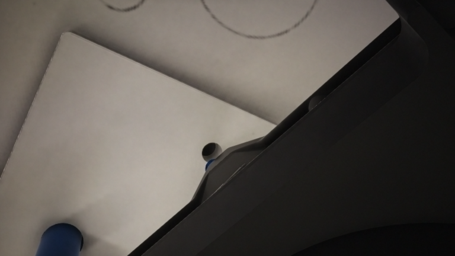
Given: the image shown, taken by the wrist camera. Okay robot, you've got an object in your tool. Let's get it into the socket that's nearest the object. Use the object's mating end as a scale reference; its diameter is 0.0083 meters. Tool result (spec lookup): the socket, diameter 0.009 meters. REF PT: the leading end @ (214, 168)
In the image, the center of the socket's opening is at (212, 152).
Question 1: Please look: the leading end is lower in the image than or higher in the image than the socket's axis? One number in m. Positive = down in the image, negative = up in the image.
0.005
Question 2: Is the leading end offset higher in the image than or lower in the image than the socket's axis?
lower
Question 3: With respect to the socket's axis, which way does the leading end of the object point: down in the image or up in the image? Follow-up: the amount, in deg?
Hard to tell from this view: probably between 3° up and 39° down. A closer look or another angle would help.
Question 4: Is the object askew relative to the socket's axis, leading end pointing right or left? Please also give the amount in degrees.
Unclear from this view: probably between 24° left and 18° right. A closer look or another angle would help.
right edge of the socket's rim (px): (222, 152)
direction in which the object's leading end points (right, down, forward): [-0.31, -0.01, 0.95]
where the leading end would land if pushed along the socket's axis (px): (210, 164)
